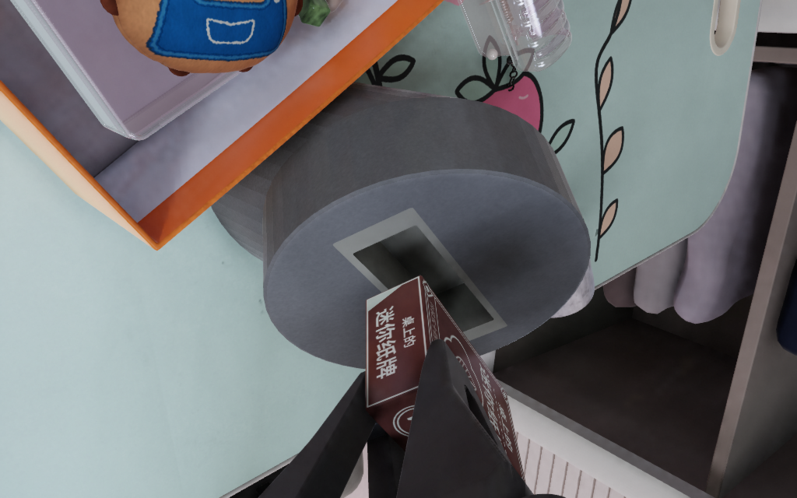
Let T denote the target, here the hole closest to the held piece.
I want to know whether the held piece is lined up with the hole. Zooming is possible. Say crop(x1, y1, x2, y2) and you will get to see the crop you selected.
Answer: crop(230, 160, 560, 490)
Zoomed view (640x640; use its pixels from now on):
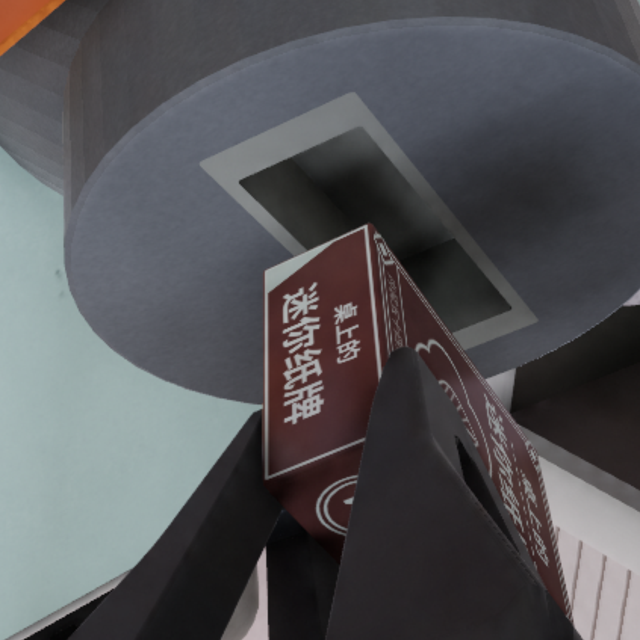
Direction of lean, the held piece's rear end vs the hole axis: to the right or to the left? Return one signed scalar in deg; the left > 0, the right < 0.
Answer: 4
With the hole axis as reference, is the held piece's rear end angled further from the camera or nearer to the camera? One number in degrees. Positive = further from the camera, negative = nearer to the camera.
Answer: -14
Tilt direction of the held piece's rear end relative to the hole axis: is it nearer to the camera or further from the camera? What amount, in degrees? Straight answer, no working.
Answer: nearer, 14 degrees
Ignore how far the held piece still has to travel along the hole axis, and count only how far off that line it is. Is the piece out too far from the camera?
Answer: Yes
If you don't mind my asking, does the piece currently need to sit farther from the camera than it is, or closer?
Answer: closer
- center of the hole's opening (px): [387, 251]
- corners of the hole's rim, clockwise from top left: [236, 181], [361, 125], [513, 309], [408, 350]
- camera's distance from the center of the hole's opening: 22.0 cm
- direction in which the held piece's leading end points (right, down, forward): [-0.04, -0.61, 0.79]
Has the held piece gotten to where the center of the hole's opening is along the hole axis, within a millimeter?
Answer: no
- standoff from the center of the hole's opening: 21 mm
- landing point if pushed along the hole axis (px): [387, 262]
